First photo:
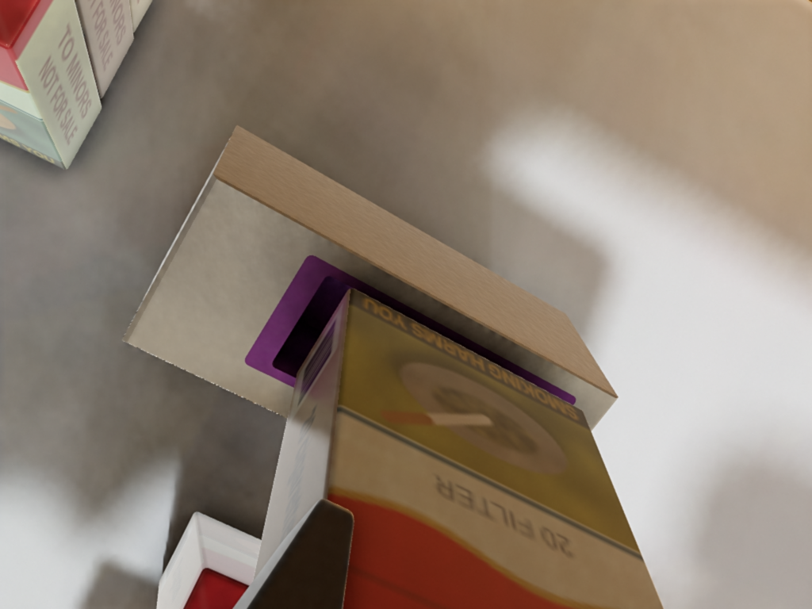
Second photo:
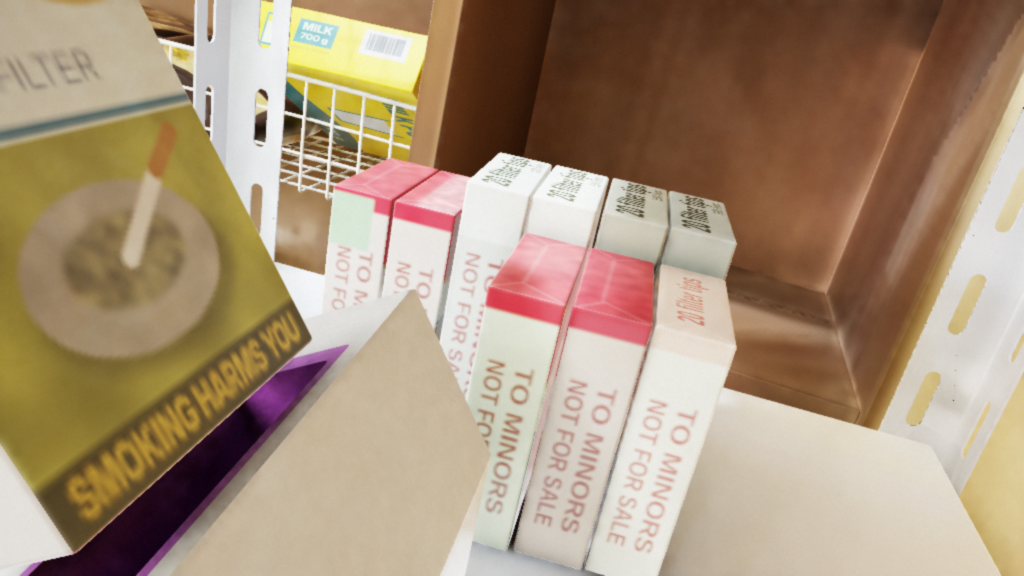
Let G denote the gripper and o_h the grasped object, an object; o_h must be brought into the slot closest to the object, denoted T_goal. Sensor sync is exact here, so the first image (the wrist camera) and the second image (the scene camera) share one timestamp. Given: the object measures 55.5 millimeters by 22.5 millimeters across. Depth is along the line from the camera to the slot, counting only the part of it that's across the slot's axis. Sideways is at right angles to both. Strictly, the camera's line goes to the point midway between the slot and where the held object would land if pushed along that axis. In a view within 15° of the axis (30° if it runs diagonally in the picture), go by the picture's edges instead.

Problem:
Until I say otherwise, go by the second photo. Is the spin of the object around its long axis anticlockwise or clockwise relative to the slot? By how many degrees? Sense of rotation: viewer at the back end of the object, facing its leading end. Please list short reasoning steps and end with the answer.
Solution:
Across its leading end, its midline runs from (7,572) to (266,355)
Matched to the slot, that would run from (3,573) to (269,354)
So it's rolled about 1° anticlockwise
=> 1° anticlockwise

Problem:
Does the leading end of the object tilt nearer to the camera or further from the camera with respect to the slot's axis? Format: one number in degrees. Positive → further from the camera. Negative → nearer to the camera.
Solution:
-4

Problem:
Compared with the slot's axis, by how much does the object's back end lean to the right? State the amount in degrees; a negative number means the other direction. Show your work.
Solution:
Leading end at (166,439)
30 mm back along its center line: (57,257)
If it were straight, that would be at (53,259)
The difference has a component of 4.5 px to the right
At about 8.3 px/mm, that's 4.5 / 8.3 = 0.5 mm
Its back end leans asin(0.5 / 30) = 1° that way, so its leading end points to the left
=> 1

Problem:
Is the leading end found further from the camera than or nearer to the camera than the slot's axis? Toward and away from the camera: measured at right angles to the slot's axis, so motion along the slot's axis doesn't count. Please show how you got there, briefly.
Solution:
The second photo: leading end at (166,439), slot at (187,465)
The first photo: leading end at (442,392), slot at (415,381)
Let g be the gap along the axis, d the offset away from the second photo's camera, and s the offset to the right in the second photo
s ≈ -0.5 mm
In the second photo it looks 4.9 mm out along the axis: 0.94 g + 0.34 d = 4.9
In the first photo it looks 4.9 mm across the axis (right is positive): -0.99 d - 0.15 s = 4.9
Solving: g = 7.0 mm, d = -4.9 mm
=> Nearer
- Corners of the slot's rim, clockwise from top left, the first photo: (326,274), (553,395), (493,474), (269,365)
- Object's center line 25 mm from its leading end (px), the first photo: (450,463)
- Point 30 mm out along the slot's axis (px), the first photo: (431,463)
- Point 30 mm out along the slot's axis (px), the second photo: (82,298)
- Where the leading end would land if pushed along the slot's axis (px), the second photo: (190,476)
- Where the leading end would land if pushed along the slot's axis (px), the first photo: (438,375)

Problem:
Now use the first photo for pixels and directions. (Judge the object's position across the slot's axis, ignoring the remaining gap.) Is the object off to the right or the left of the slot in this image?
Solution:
The right

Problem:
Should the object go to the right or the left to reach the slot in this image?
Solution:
The left
